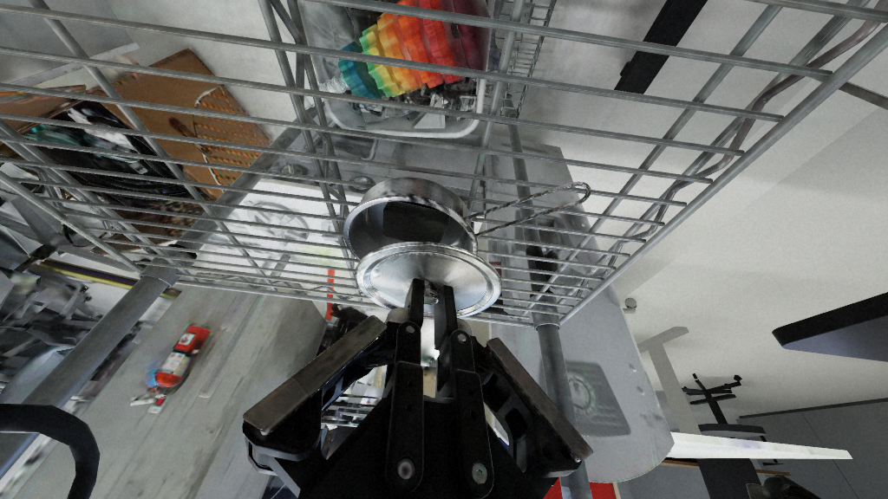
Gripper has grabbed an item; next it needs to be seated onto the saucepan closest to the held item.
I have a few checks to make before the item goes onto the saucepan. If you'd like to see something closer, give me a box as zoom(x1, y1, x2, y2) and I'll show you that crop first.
zoom(310, 90, 590, 370)
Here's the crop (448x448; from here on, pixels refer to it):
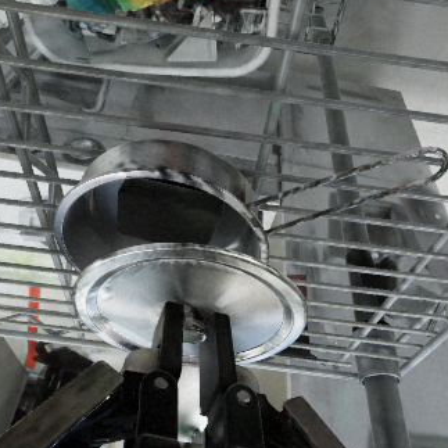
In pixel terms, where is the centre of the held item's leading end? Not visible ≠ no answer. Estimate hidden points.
(190, 314)
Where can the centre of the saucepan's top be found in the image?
(161, 254)
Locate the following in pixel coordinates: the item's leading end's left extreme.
(73, 298)
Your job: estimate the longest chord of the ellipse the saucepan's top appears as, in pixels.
219 px
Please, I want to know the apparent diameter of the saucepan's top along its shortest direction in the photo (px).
135 px
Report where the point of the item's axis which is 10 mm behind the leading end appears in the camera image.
(188, 335)
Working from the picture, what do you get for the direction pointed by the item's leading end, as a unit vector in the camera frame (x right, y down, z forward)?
[0.06, -0.78, 0.62]
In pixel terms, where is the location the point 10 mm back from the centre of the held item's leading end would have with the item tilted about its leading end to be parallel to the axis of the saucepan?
(187, 335)
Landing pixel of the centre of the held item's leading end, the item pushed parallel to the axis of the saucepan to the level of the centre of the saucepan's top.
(197, 265)
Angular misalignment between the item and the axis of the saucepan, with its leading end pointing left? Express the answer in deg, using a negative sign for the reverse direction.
1.3
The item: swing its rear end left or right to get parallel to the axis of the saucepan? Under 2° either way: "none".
none
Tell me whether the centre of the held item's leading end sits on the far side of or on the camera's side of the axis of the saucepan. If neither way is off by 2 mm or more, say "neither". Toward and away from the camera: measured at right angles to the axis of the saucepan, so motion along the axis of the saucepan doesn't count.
Far side
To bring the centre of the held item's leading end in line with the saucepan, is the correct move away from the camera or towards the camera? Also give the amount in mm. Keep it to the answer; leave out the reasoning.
Towards, 4.0 mm
